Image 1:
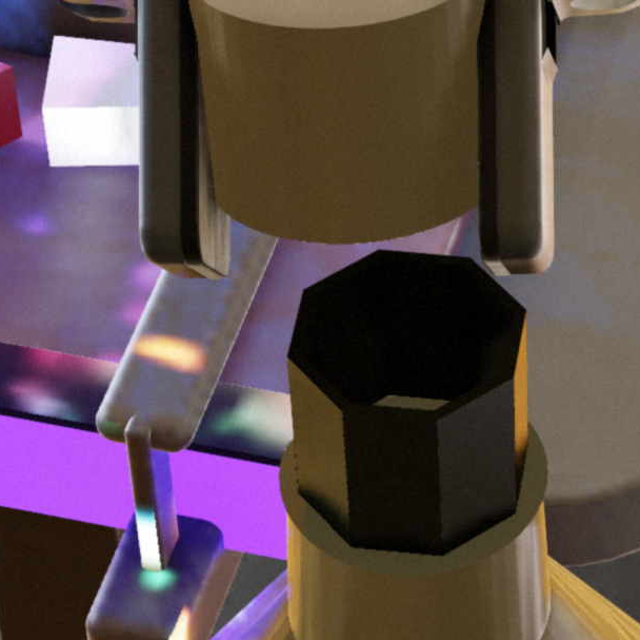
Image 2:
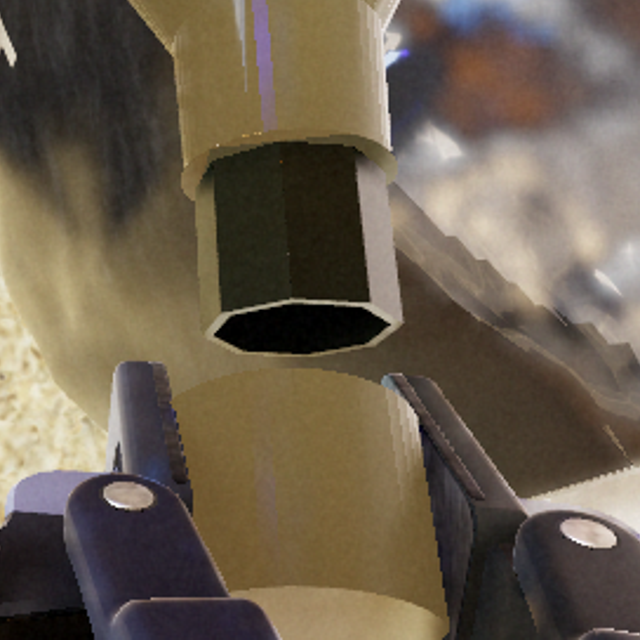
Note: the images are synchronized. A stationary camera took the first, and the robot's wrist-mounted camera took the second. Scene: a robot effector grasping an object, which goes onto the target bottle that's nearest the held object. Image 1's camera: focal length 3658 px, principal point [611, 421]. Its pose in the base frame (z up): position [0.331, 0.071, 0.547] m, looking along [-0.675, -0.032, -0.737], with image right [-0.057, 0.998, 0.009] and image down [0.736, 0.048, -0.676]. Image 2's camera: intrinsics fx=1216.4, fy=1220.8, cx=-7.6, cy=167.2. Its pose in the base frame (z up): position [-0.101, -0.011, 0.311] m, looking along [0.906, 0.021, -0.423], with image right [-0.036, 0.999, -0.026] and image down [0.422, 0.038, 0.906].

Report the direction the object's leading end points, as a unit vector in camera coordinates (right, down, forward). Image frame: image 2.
[0.08, -0.78, 0.63]
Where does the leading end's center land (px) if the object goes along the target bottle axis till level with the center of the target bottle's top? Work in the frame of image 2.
[273, 308]
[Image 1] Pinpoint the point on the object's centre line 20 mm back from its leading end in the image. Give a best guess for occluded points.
[342, 4]
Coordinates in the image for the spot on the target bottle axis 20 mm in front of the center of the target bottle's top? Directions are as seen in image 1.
[402, 200]
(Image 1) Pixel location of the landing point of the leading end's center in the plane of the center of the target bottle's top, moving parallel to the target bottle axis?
[363, 274]
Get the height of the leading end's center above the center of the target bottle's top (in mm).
15.7 mm
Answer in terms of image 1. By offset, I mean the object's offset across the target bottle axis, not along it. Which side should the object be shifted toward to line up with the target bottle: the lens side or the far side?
the lens side
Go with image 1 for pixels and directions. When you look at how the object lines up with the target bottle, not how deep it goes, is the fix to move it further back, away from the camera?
No
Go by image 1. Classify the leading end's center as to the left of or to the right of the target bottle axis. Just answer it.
left
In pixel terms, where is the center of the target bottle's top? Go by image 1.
[408, 333]
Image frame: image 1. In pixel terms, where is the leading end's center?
[356, 171]
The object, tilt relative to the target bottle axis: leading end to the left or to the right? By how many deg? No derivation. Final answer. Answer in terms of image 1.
right, 2 degrees
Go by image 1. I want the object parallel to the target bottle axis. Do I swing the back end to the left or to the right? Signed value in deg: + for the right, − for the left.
2
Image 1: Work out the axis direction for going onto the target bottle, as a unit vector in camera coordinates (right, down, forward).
[-0.01, 0.68, 0.74]
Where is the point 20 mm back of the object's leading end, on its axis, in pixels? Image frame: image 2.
[295, 590]
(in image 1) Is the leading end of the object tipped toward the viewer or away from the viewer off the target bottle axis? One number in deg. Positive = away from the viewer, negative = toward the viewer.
-14
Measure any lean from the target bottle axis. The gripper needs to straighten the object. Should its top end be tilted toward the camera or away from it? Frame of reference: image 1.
toward
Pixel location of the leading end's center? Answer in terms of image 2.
[282, 429]
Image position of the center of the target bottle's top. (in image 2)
[300, 330]
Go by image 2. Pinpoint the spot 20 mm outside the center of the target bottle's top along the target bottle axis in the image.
[313, 480]
